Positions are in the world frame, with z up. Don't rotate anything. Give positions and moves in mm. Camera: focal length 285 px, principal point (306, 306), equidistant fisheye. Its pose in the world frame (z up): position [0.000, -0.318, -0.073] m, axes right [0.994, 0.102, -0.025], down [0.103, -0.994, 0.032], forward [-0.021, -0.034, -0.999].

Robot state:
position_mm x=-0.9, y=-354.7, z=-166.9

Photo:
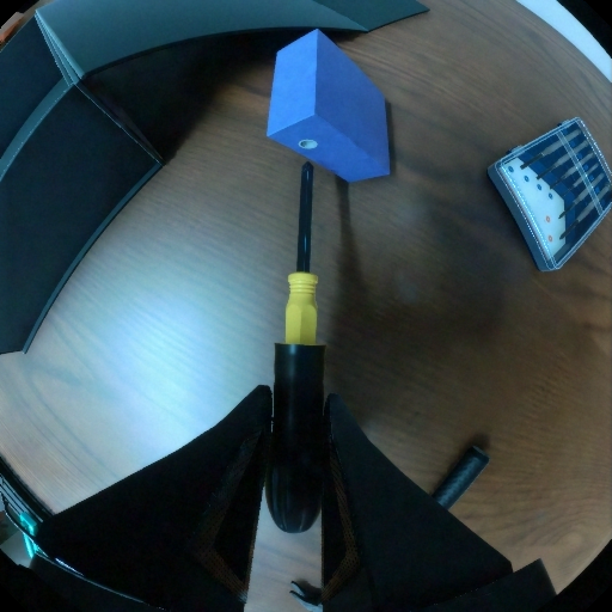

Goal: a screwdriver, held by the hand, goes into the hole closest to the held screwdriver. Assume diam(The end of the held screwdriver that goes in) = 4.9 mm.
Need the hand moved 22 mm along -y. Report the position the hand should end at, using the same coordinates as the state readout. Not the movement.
x=-0.9, y=-376.7, z=-166.9
